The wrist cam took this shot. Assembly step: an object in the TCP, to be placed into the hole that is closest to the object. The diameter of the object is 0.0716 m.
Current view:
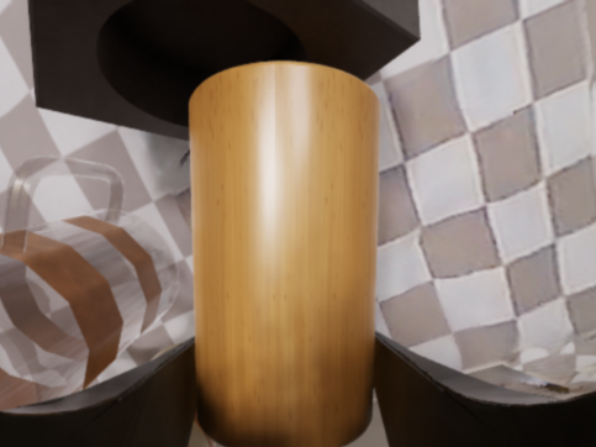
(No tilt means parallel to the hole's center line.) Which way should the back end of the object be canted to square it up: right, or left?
It should be canted right.

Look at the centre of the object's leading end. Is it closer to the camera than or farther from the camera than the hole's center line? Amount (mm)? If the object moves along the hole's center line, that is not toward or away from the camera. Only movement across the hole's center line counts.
Farther, 5.0 mm

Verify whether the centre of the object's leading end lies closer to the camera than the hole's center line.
No

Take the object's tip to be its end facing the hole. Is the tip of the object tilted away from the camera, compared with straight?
No

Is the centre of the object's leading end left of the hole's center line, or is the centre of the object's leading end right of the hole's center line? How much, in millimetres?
Right, 26.9 mm

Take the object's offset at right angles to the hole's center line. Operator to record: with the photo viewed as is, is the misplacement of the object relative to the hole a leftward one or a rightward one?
Rightward

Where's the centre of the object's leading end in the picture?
(285, 113)

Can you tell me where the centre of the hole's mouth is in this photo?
(211, 81)

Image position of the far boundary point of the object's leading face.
(280, 144)

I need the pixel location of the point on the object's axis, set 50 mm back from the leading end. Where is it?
(285, 243)

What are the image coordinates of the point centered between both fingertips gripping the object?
(285, 330)

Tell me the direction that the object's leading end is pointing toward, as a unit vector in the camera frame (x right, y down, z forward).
[0.00, -1.00, -0.10]

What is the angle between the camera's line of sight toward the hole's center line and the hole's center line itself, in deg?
57.5 deg

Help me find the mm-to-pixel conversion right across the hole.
2.8

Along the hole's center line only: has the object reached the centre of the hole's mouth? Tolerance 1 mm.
No

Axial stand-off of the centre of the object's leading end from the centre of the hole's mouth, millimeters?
9.1 mm

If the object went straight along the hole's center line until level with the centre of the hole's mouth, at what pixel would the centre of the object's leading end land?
(284, 89)

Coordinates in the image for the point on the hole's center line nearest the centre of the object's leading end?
(212, 105)

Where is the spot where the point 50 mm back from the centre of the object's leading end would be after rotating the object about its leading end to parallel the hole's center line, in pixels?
(293, 242)

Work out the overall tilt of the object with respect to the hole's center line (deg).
6.7 deg
